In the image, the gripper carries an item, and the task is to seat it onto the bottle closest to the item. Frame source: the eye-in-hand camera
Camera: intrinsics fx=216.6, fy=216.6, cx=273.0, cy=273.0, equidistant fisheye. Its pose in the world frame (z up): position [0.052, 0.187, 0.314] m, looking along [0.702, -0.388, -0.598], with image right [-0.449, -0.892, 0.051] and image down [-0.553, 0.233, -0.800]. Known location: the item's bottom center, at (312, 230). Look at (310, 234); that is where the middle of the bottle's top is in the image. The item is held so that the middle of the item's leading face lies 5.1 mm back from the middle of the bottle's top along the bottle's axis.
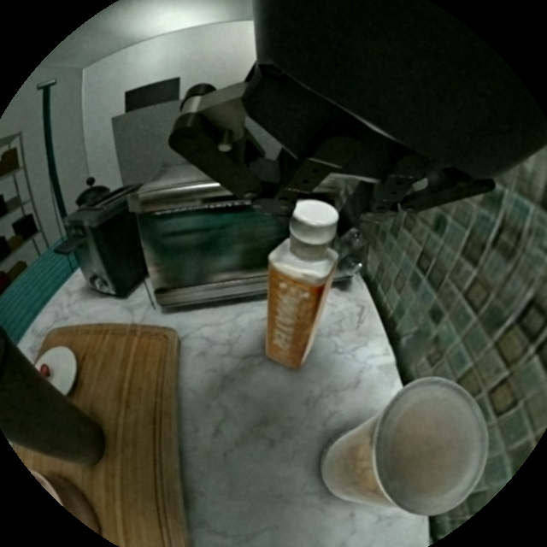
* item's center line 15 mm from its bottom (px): (314, 216)
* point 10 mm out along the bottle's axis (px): (311, 224)
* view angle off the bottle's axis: 64.8°
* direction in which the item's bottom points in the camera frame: [-0.02, 0.67, 0.74]
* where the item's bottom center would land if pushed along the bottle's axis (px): (311, 235)

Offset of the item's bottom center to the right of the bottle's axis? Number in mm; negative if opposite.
+2

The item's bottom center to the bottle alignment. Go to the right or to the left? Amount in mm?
2 mm left

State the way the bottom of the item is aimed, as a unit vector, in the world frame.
[0.15, -0.11, -0.98]

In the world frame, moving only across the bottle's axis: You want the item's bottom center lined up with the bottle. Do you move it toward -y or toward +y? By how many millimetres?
0 mm

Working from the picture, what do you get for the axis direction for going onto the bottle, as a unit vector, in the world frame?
[0.00, 0.00, -1.00]

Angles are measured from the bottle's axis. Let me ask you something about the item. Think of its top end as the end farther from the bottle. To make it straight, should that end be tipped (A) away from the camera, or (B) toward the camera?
A
